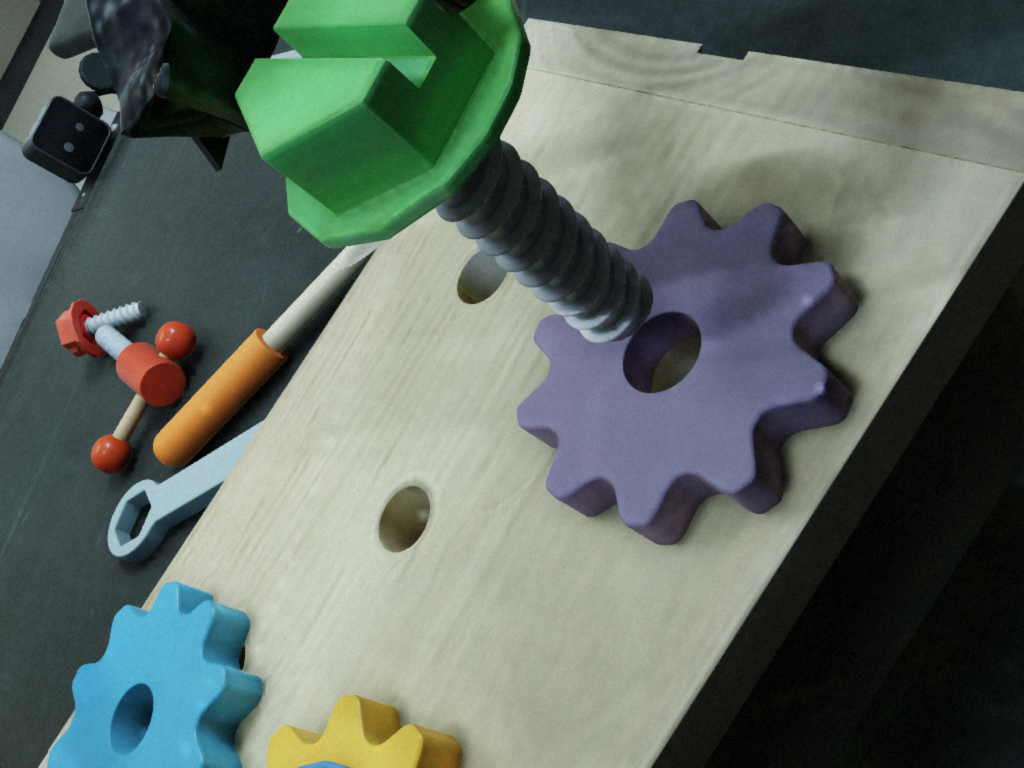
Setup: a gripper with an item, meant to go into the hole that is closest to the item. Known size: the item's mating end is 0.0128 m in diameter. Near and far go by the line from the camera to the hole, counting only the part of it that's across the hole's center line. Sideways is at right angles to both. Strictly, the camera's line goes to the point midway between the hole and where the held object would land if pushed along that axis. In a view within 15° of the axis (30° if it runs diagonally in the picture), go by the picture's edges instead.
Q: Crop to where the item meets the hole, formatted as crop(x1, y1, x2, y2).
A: crop(340, 90, 760, 510)
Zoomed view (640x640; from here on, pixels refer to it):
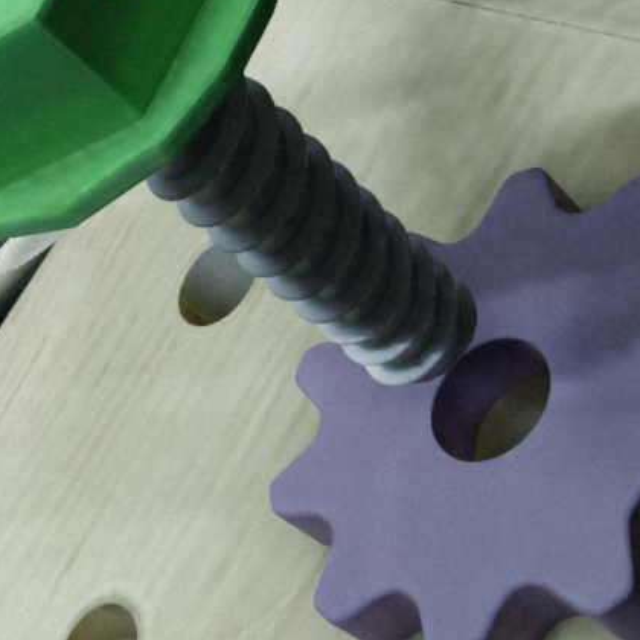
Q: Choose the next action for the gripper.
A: Swing the item's tail end 2 degrees farther from the camera, pivoting on its leading end. Move the item 1.1 mm down in the image and 1.4 mm closer to the camera. Then slide it straight in.
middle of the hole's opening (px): x=488, y=398
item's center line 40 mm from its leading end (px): x=158, y=85
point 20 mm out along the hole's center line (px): x=372, y=300
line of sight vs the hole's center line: 43 degrees
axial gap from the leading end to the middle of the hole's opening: 10.9 mm
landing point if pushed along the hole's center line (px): x=488, y=383
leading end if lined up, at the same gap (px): x=428, y=347
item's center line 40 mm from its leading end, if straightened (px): x=143, y=86
